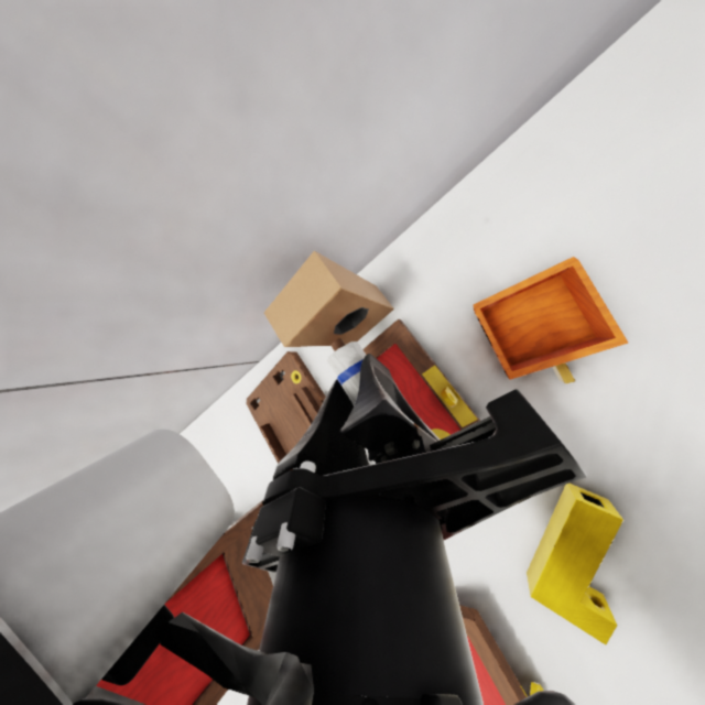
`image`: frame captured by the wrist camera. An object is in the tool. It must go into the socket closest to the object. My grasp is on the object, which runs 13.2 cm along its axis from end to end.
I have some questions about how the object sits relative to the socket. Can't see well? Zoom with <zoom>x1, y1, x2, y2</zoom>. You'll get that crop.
<zoom>270, 270, 400, 400</zoom>
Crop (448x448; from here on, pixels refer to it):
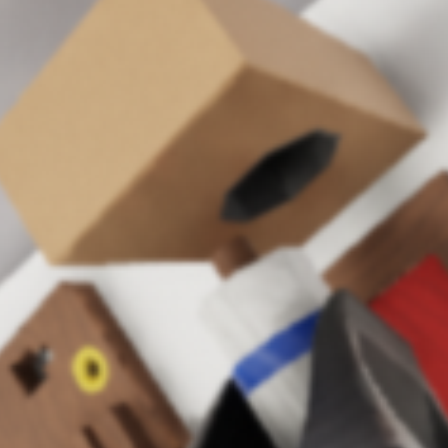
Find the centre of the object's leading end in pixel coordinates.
(227, 248)
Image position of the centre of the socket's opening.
(280, 178)
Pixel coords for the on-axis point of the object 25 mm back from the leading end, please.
(292, 350)
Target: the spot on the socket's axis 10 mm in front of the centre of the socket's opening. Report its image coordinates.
(307, 215)
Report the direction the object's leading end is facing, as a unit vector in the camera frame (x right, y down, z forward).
[-0.53, -0.83, 0.18]
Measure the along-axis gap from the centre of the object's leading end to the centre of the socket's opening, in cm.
0.63 cm
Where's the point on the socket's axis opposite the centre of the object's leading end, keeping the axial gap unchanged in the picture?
(297, 201)
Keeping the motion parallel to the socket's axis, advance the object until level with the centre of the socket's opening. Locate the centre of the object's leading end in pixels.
(211, 224)
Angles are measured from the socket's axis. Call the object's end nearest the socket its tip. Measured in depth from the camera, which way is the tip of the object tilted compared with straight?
Toward the camera
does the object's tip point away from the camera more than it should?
no
